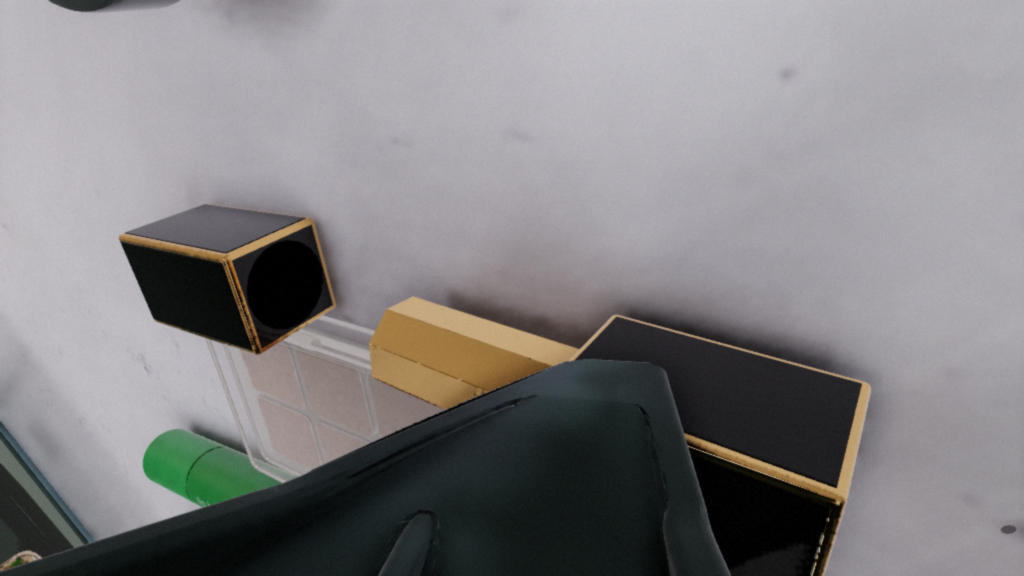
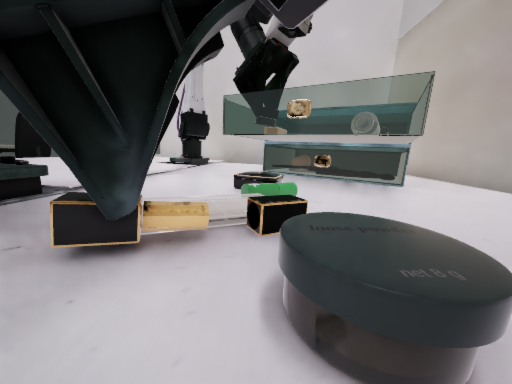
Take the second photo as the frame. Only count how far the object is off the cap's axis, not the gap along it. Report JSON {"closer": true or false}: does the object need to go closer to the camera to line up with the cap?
{"closer": true}
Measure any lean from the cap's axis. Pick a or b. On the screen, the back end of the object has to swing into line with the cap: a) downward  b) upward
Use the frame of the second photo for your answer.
a
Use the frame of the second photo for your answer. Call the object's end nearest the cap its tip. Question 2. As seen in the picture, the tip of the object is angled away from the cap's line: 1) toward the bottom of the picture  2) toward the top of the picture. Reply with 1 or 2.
1
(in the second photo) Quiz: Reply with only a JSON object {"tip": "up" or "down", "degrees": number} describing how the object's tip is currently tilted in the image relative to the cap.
{"tip": "down", "degrees": 5}
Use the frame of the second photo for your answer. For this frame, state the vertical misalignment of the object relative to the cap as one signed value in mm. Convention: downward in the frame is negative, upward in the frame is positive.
+3.1 mm
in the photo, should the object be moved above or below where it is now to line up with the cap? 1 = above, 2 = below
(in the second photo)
2
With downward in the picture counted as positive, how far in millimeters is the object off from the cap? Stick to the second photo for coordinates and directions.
-3.1 mm
